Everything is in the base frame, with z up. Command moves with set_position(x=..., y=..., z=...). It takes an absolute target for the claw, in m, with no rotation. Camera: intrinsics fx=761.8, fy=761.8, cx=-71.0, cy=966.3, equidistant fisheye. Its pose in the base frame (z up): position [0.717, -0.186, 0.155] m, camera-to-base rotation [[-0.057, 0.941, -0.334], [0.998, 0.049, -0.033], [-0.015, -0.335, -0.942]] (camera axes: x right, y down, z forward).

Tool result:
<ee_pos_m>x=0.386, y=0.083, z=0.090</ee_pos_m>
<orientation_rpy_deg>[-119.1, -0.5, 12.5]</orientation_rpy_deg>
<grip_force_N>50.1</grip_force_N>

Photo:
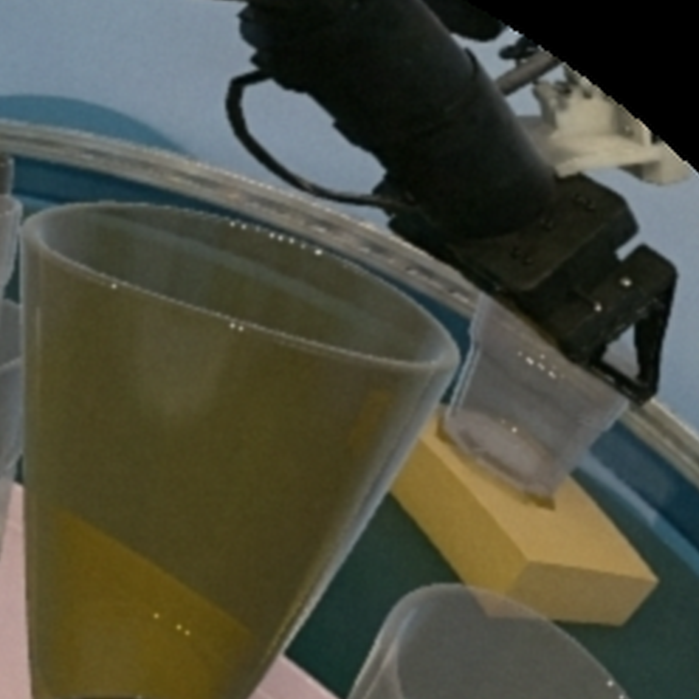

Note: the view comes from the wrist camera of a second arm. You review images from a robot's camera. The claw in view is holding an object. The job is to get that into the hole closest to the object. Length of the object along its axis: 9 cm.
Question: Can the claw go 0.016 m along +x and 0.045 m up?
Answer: set_position(x=0.402, y=0.083, z=0.135)

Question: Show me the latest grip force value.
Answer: 50.1 N
